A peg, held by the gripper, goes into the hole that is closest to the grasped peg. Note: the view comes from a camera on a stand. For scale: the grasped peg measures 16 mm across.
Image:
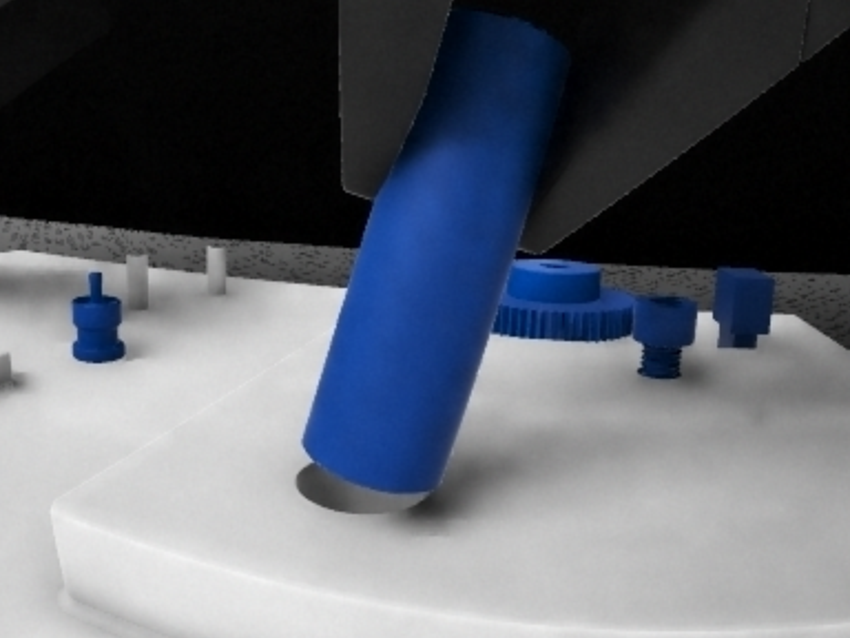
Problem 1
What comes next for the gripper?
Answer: Tilt the peg's rear end 15° left and 5° toward the camera, pivoting on its lower end. Move the peg 1 mm left and 8 mm away from the camera. Then push it straight in.
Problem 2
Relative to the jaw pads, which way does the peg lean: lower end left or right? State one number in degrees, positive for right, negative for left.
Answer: 0
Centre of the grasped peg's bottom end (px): (370, 463)
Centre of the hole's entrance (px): (364, 480)
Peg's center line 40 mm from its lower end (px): (479, 115)
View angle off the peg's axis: 71°
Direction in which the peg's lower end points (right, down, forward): [-0.30, 0.95, -0.07]
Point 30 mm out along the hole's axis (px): (369, 242)
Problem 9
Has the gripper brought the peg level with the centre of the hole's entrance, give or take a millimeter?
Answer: No
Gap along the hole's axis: 6 mm
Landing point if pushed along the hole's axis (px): (370, 513)
